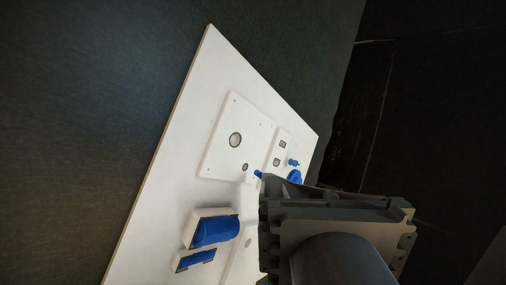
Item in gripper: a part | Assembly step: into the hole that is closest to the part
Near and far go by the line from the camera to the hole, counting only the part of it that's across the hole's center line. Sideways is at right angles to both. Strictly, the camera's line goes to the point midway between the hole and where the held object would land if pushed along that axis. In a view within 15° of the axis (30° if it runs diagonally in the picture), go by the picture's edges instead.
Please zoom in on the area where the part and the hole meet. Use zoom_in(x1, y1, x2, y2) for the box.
zoom_in(200, 120, 300, 220)
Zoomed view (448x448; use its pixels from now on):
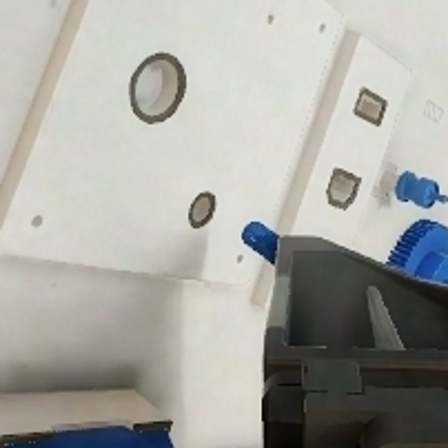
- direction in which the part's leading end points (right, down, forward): [-0.56, -0.27, 0.79]
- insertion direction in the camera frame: [-0.72, -0.21, 0.66]
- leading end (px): (252,232)

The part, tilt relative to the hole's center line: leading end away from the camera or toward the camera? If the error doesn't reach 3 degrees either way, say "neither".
away

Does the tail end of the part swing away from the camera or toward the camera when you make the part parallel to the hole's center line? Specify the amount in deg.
away, 9 degrees
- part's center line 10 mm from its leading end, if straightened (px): (276,243)
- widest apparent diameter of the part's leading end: 26 px
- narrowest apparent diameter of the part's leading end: 19 px
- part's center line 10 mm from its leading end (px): (271,246)

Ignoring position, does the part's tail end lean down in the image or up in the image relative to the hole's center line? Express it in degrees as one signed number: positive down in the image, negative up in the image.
8
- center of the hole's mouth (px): (202,209)
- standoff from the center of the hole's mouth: 22.7 mm
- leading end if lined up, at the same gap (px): (252,232)
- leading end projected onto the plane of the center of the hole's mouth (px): (202,210)
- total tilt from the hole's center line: 12 degrees
